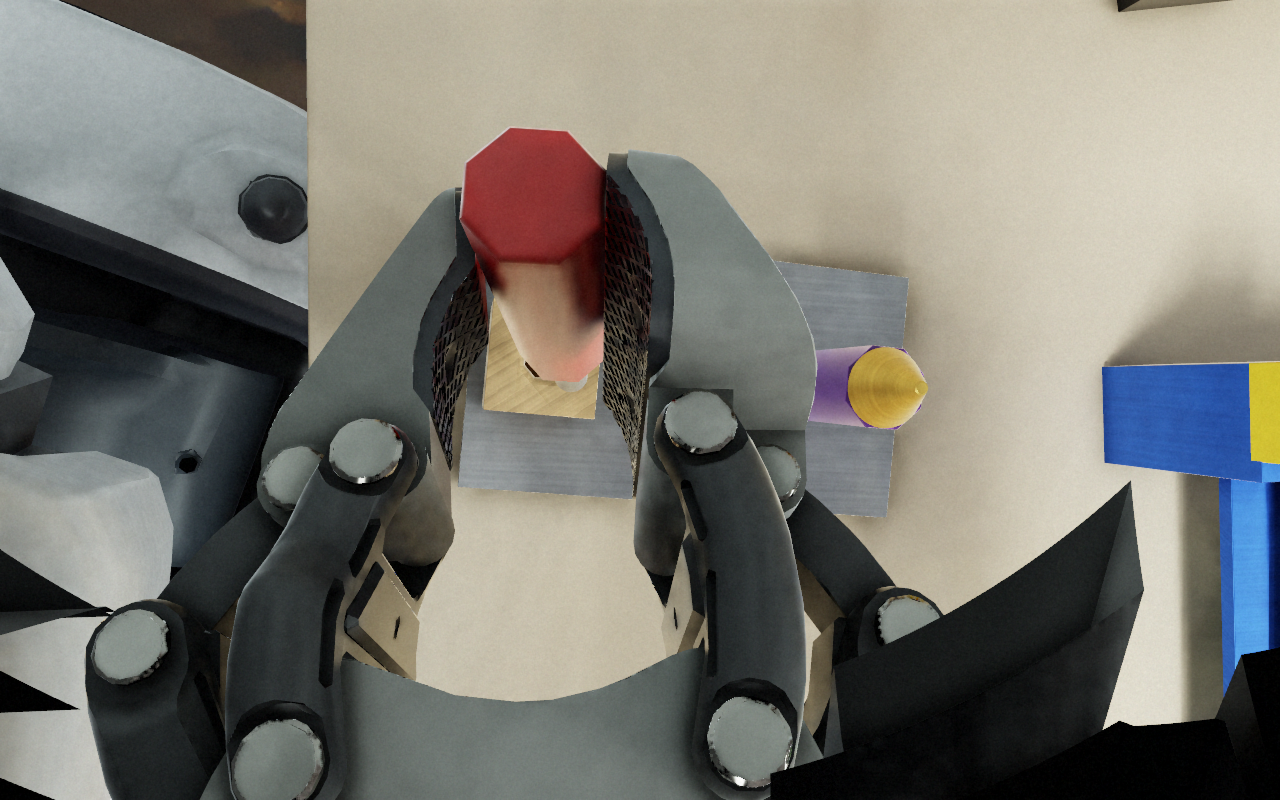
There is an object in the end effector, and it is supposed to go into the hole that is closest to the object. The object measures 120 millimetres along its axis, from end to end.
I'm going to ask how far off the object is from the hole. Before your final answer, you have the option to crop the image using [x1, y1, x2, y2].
[470, 310, 620, 460]
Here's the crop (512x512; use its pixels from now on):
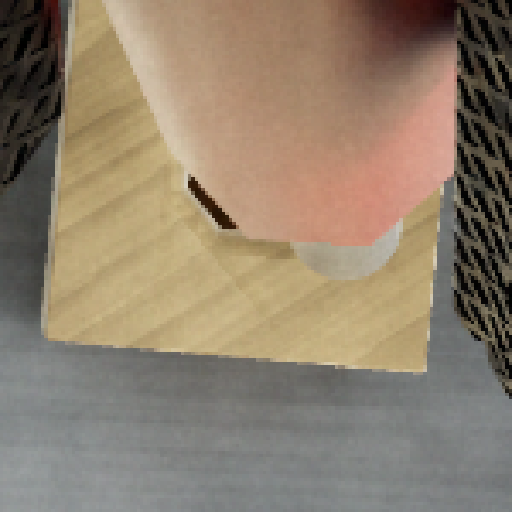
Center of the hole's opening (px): (255, 167)
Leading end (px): (345, 226)
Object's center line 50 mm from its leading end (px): (312, 65)
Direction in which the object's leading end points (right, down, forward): [-0.04, 0.16, 0.99]

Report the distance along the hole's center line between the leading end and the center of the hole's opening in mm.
Hard to tell from nearly end-on: roughly 0 to 18 mm. A look from the side would settle it.
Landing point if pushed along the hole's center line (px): (328, 227)

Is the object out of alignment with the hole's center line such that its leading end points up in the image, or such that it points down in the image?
Down

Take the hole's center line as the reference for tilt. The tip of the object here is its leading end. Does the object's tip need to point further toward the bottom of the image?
No

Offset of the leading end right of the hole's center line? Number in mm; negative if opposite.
5.8

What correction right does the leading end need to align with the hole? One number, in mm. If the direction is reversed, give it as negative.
-5.8

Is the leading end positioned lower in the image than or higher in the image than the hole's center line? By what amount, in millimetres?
Lower, 4.7 mm

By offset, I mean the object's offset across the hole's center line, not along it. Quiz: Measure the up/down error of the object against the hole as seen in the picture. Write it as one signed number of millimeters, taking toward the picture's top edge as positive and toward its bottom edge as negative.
-4.7 mm
